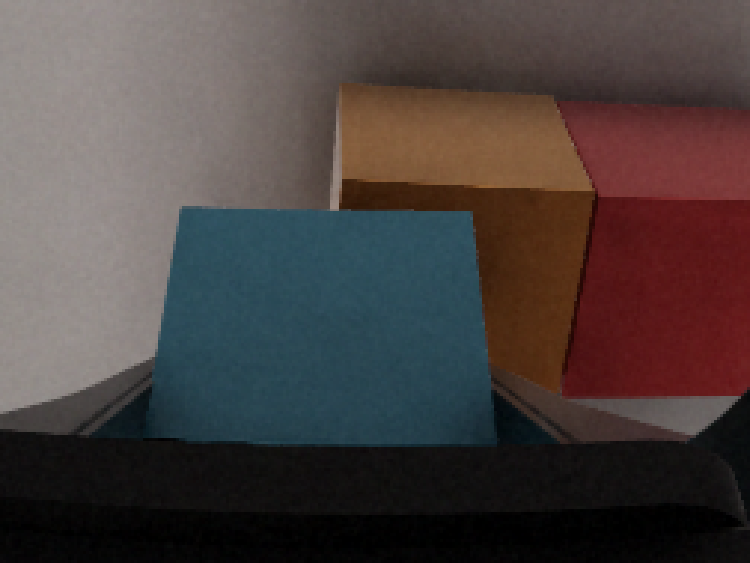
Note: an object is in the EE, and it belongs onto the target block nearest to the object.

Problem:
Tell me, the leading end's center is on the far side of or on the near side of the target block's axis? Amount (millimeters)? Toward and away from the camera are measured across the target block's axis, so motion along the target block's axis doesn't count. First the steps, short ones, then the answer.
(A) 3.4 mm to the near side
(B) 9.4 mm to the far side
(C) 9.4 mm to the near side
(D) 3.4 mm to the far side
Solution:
Leading end at [325, 308], target block at [456, 294]
Gap along the axis ≈ 15.3 mm
Pushed straight on, it lands at [325, 256]
Its miss has a component of 49.8 px to the near side
Scale that way ≈ 5.32 px/mm
Offset = 49.8 / 5.32 = 9.4 mm
Answer: C
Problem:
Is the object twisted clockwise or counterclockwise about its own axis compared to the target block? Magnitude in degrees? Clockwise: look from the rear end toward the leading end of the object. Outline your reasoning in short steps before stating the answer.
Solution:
Across its leading end, its midline runs from [190, 304] to [461, 309]
Matched to the target block, that would run from [189, 298] to [460, 315]
So it's rolled about 4° counterclockwise
Answer: 4° counterclockwise
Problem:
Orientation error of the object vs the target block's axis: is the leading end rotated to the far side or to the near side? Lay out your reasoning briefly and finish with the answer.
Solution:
If it were straight, the object would be seen about 33° from end-on
It's seen about 47° from end-on
Its rear end leans 47 - 33 = 14° to the far side, so its leading end points to the near side
Answer: Near side
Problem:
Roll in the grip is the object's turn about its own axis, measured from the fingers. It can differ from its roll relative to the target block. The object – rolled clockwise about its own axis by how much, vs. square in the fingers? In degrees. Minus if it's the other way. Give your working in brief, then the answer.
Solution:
Across its leading end, its midline runs from [190, 304] to [461, 309]
Square in the fingers, that would run from [189, 303] to [461, 310]
So it's rolled about 1° counterclockwise
Answer: -1
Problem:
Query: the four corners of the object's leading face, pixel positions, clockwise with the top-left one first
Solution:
[179, 204], [472, 210], [451, 394], [199, 389]
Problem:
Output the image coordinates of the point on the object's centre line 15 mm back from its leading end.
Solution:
[323, 387]
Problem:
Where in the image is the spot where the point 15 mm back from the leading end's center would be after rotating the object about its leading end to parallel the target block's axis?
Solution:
[325, 367]
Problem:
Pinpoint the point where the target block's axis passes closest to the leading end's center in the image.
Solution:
[466, 348]
